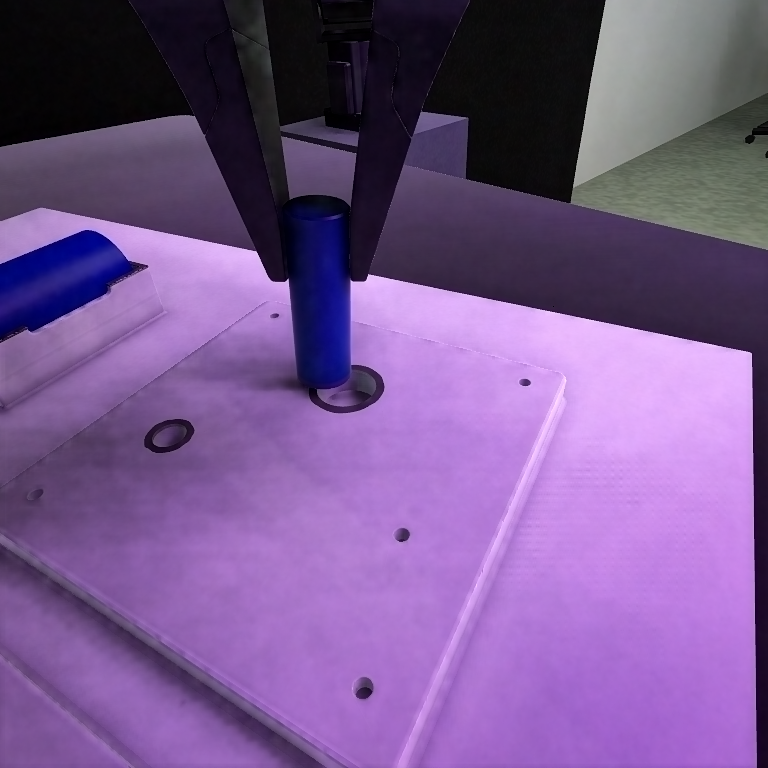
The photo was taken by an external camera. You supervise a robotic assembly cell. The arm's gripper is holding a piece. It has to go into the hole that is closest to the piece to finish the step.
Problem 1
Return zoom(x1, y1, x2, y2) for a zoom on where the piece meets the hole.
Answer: zoom(110, 220, 420, 530)
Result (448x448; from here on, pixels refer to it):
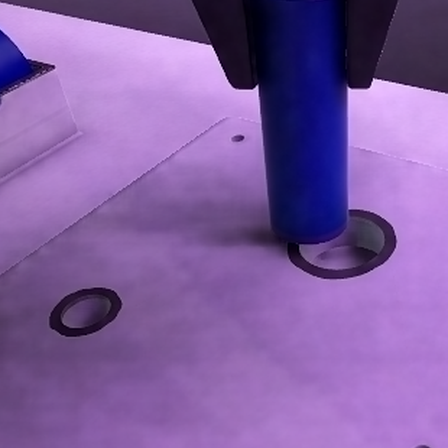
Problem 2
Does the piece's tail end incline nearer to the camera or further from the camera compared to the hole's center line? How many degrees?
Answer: Nearer, 2°
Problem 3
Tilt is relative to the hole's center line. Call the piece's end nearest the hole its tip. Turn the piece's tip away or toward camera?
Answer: toward
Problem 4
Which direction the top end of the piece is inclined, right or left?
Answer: It is inclined to the right.
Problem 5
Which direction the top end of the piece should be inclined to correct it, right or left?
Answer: It should be inclined to the left.
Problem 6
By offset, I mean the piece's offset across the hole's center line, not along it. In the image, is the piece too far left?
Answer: Yes
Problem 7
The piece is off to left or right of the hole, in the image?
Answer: Left
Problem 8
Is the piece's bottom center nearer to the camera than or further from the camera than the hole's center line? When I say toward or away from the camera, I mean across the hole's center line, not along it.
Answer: Further
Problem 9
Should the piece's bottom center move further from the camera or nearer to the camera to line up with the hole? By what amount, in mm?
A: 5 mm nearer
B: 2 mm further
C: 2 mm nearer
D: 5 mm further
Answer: A
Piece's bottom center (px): [309, 222]
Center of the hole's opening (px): [341, 241]
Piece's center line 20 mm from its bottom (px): [305, 137]
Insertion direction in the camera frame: [0.05, 0.79, 0.62]
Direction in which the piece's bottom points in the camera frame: [-0.04, 0.78, 0.63]
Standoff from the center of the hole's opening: 2 mm
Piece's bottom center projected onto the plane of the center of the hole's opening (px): [310, 229]
